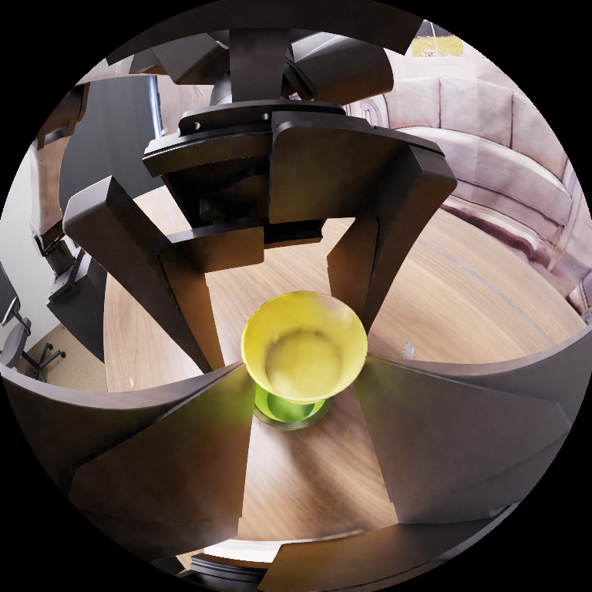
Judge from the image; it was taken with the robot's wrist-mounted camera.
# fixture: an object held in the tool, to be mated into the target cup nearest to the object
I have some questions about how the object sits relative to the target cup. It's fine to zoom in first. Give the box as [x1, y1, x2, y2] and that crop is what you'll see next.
[210, 270, 420, 480]
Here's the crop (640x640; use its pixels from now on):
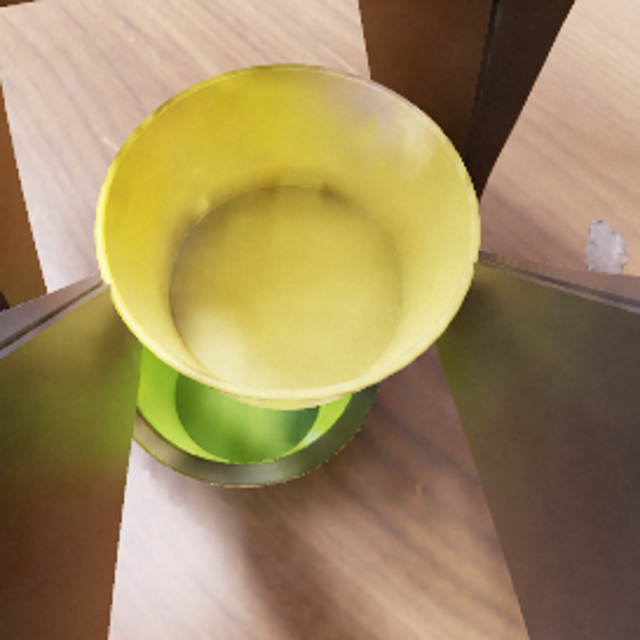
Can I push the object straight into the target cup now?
No. Swing the object's back end 3° away from the camera, pivoting on its leading end. Shift the object 9 mm left and 2 mm toward the camera. Then push it straight in.
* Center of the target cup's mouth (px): (241, 347)
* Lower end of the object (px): (286, 288)
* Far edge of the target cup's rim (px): (239, 245)
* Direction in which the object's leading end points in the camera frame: [0.02, 0.66, 0.75]
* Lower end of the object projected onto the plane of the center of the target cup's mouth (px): (284, 335)
